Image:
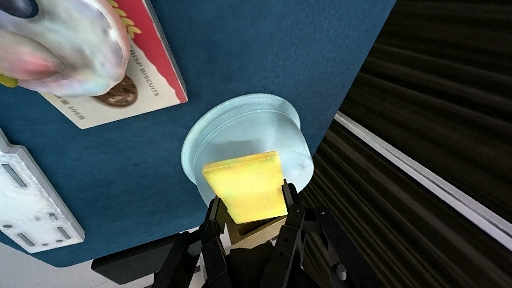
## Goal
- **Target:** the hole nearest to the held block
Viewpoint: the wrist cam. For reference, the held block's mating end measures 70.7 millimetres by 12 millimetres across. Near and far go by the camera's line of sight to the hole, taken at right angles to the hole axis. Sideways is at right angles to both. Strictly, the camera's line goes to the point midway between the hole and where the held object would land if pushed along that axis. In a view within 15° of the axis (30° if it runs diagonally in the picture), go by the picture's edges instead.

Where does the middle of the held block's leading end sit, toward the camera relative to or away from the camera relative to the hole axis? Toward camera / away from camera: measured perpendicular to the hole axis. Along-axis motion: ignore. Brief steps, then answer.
Leading end at (261, 215), hole at (264, 218)
Gap along the axis ≈ 3.0 mm
Pushed straight in, it lands at (262, 216)
Its miss has a component of 3.0 px away from the camera
Scale that way ≈ 0.78 px/mm
Offset = 3.0 / 0.78 = 3.8 mm
=> away
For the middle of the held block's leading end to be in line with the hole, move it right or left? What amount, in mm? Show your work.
Leading end at (261, 215), hole at (264, 218)
Gap along the axis ≈ 3.0 mm
Pushed straight in, it lands at (262, 216)
Its miss has a component of 0.7 px left
Scale that way ≈ 0.77 px/mm
Offset = 0.7 / 0.77 = 0.9 mm
=> right, 0.9 mm
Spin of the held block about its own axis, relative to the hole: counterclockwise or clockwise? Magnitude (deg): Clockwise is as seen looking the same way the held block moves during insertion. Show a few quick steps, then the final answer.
Across its leading end, its midline runs from (236, 220) to (287, 210)
Matched to the hole, that would run from (237, 227) to (284, 204)
So it's rolled about 16° clockwise
=> clockwise, 16°
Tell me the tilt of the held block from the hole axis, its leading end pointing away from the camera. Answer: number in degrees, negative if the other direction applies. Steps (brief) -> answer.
If it were straight, the held block would be seen about 20° from end-on
It's seen about 28° from end-on
Its rear end leans 28 - 20 = 8° away from the camera, so its leading end points toward the camera
=> -8
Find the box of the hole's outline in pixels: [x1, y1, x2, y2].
[237, 201, 291, 237]
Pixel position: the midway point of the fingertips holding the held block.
(252, 192)
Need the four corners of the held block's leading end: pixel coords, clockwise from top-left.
(236, 216), (286, 206), (288, 214), (236, 224)
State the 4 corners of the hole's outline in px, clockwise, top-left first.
(237, 226), (285, 201), (291, 211), (240, 237)
